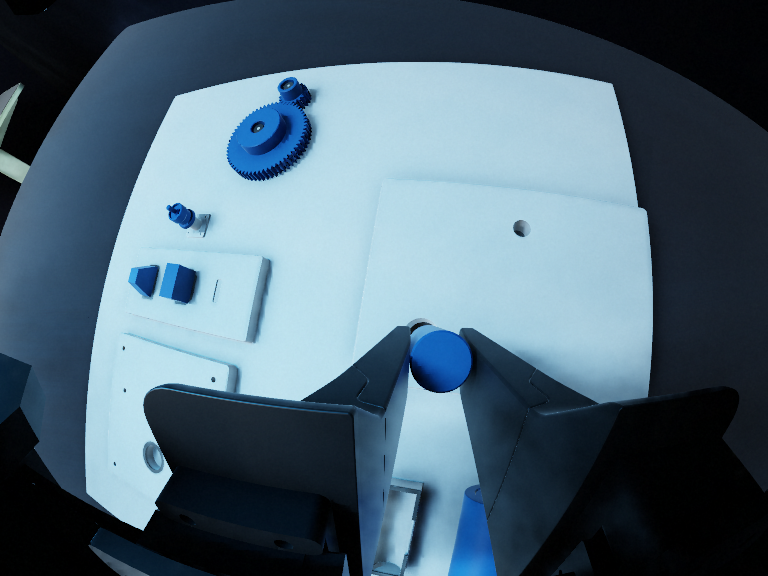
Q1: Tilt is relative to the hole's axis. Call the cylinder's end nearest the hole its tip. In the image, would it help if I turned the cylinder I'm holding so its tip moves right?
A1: Yes
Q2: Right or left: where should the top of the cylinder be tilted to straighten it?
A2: left
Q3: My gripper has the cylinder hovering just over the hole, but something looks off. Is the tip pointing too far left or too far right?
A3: Too far left.
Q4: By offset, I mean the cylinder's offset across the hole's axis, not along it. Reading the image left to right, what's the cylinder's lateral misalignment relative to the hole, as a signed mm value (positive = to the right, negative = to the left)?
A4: +5 mm
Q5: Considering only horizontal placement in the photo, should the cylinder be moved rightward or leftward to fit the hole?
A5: It should be moved leftward.
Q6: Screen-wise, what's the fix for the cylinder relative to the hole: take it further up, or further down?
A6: Take it further up on the screen.
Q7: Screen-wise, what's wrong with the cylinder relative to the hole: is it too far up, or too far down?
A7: It's too far down on the screen.
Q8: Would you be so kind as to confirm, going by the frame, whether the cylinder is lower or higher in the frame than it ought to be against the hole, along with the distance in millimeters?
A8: Lower, 6 mm
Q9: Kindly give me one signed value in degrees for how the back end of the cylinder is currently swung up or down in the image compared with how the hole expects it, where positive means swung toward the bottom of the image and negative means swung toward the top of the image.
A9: +9°
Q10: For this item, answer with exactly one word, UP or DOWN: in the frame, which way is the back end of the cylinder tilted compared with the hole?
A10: DOWN
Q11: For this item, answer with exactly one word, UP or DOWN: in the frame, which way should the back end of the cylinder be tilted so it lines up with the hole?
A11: UP
